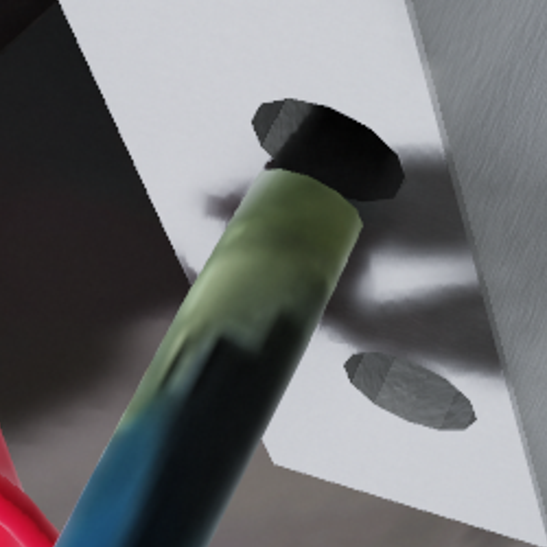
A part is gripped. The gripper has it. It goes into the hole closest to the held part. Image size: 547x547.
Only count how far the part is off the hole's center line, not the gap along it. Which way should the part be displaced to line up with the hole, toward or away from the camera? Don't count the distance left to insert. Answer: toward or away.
toward

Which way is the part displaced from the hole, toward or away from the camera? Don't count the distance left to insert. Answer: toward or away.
away

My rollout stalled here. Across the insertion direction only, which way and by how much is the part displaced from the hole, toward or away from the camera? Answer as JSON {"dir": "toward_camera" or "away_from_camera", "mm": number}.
{"dir": "away_from_camera", "mm": 6.3}

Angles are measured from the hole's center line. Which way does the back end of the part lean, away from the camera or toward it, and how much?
Away from the camera, 3 degrees.

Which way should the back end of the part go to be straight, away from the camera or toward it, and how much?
Toward the camera, 3 degrees.
